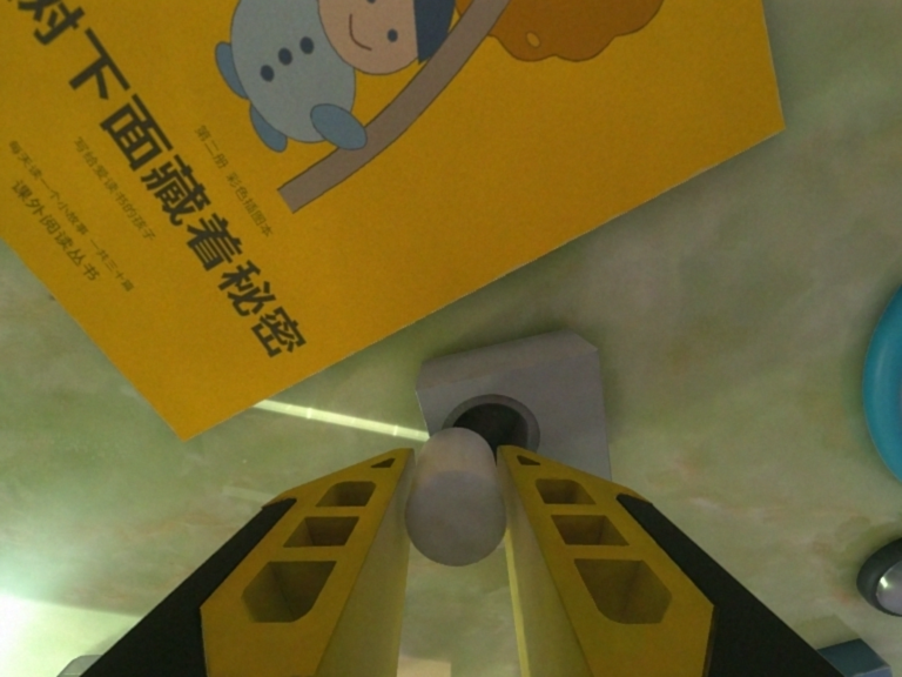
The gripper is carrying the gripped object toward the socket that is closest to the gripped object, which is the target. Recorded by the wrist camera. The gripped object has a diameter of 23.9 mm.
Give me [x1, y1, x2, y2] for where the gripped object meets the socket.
[320, 390, 560, 630]
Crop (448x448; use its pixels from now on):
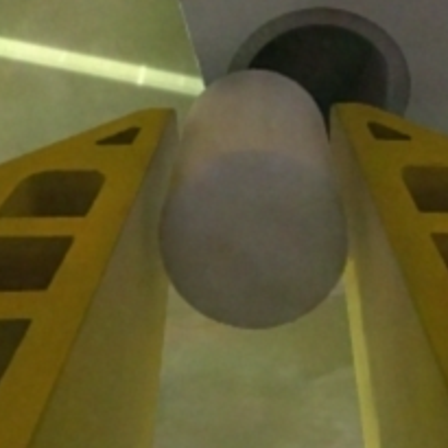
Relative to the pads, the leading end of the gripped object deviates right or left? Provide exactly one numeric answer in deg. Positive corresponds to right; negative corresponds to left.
0
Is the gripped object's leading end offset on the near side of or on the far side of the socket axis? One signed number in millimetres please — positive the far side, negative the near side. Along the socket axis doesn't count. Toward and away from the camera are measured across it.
5.8
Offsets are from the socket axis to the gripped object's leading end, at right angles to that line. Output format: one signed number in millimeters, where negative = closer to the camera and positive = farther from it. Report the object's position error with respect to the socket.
5.8
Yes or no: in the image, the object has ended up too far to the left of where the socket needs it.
Yes
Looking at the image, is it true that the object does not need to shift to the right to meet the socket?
No
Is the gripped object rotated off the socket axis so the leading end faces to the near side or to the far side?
far side
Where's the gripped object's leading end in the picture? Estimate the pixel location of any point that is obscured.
(254, 139)
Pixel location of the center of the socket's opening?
(317, 91)
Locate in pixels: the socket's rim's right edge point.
(393, 84)
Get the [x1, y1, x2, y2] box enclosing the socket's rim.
[242, 23, 393, 155]
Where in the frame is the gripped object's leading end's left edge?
(183, 146)
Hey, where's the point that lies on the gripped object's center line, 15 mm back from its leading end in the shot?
(253, 191)
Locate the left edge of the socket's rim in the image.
(242, 98)
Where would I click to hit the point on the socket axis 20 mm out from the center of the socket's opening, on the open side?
(335, 180)
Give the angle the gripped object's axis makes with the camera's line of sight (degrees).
27
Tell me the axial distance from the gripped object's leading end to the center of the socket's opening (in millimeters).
3.2
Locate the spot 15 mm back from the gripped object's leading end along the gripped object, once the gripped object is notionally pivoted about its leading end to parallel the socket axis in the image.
(255, 212)
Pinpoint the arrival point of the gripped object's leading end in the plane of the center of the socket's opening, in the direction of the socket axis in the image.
(254, 127)
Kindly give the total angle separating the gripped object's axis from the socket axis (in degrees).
13
